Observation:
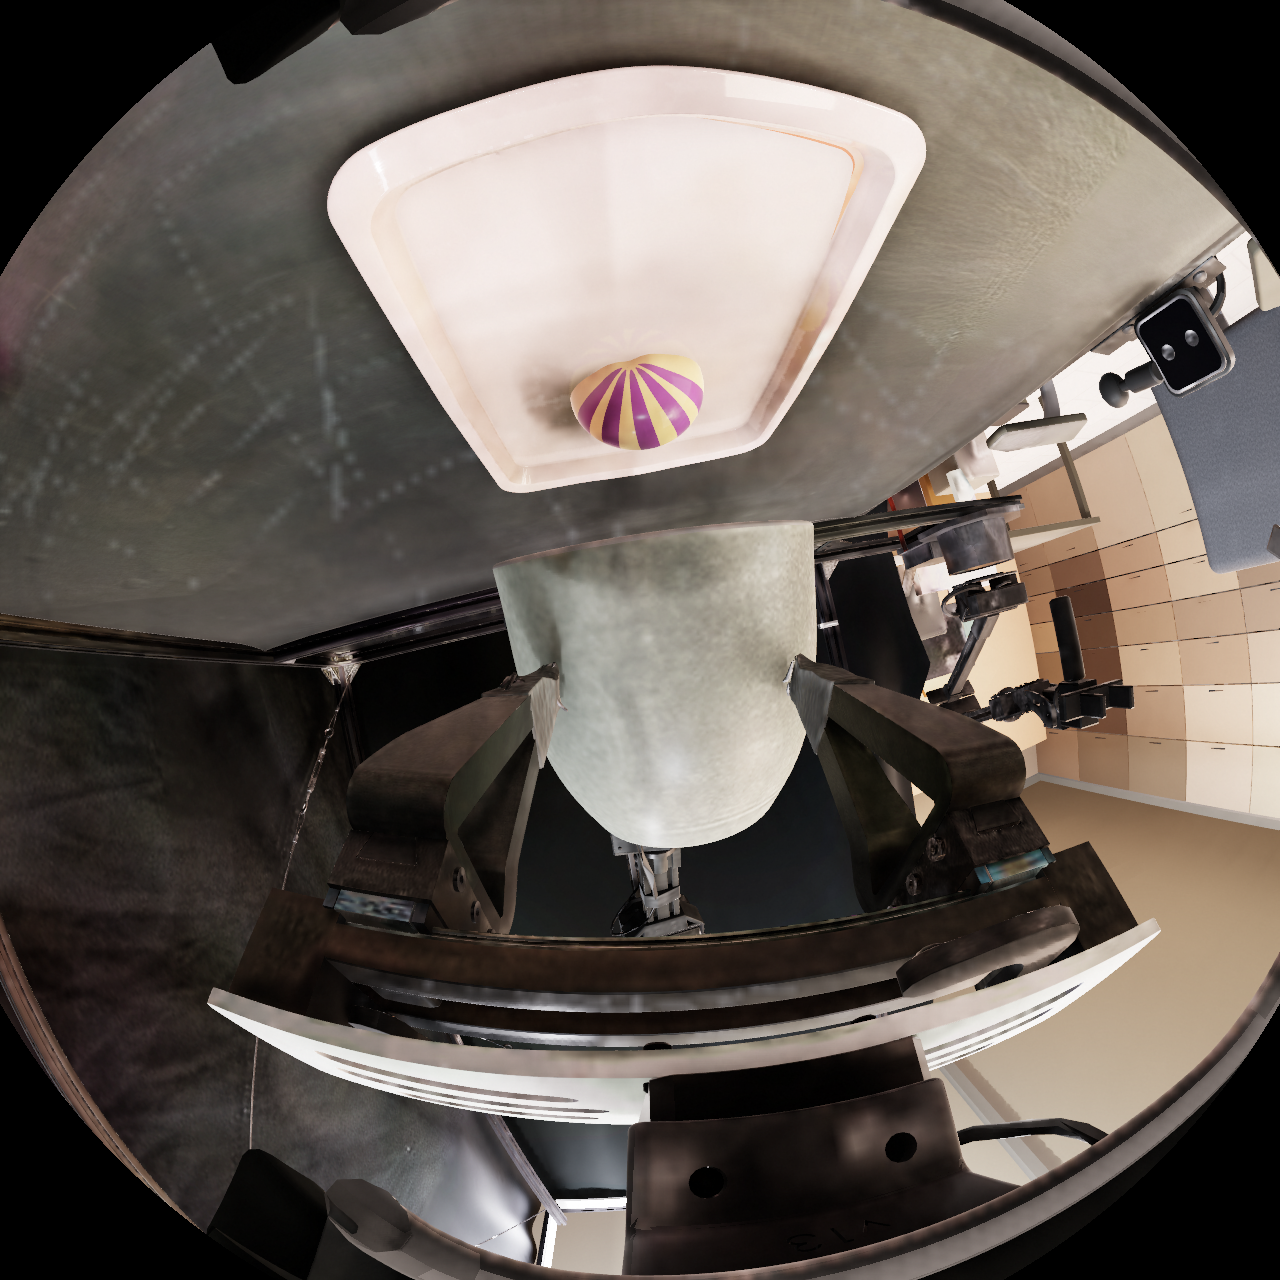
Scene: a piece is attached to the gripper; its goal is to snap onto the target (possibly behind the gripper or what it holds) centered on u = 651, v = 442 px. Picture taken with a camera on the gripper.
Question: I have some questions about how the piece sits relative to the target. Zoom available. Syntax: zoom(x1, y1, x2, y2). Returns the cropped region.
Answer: zoom(420, 320, 840, 740)
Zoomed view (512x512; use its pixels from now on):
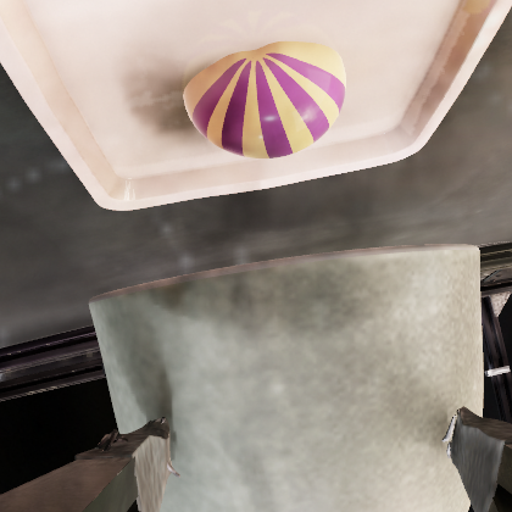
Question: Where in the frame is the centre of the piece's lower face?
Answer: (285, 268)
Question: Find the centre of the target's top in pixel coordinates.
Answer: (281, 149)
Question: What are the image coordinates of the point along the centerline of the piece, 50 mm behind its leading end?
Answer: (304, 420)
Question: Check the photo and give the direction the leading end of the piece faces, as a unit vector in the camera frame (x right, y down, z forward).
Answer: [-0.13, -0.98, -0.14]
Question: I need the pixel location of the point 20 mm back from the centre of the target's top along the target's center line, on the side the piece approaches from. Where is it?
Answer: (295, 203)
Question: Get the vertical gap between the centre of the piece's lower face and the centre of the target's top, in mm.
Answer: 40.1 mm
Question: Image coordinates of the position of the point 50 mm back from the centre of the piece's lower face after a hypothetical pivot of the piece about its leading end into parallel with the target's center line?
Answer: (319, 421)
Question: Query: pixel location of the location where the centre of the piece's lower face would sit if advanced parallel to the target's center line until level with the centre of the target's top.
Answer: (259, 158)
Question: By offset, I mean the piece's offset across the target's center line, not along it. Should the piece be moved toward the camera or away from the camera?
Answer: toward the camera
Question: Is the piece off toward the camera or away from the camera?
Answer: away from the camera
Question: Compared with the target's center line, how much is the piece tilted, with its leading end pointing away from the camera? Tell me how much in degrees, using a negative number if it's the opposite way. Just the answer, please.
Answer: -12
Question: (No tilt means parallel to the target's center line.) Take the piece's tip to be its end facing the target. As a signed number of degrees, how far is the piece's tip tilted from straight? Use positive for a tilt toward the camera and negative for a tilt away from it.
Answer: +12°
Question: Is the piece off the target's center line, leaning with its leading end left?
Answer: No
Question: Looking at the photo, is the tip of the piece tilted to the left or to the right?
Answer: To the right.
